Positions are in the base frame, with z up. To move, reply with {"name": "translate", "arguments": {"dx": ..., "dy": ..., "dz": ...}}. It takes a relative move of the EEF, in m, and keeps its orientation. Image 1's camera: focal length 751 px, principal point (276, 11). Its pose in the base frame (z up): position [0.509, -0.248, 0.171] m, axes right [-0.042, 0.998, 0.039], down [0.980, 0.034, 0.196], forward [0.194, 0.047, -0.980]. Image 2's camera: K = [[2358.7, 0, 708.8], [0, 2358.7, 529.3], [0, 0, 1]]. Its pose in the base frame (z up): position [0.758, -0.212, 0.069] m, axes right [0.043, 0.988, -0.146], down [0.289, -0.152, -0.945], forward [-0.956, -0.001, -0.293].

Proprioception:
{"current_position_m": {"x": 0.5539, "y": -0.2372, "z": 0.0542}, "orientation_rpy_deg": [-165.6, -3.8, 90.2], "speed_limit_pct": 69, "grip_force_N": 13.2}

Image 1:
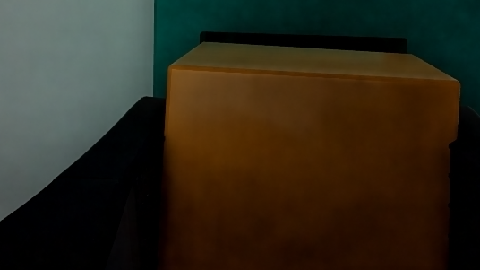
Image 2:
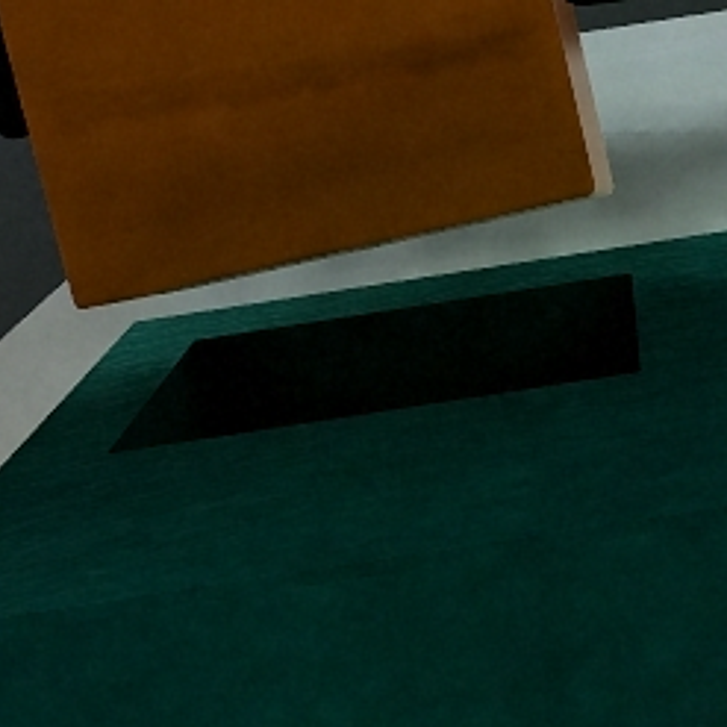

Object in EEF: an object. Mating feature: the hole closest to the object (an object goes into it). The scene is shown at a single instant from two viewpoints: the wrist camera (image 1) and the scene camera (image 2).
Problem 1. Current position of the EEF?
{"x": 0.5539, "y": -0.2372, "z": 0.0542}
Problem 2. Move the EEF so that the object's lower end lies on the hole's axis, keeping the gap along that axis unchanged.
{"name": "translate", "arguments": {"dx": -0.0003, "dy": 0.0002, "dz": 0.0000}}
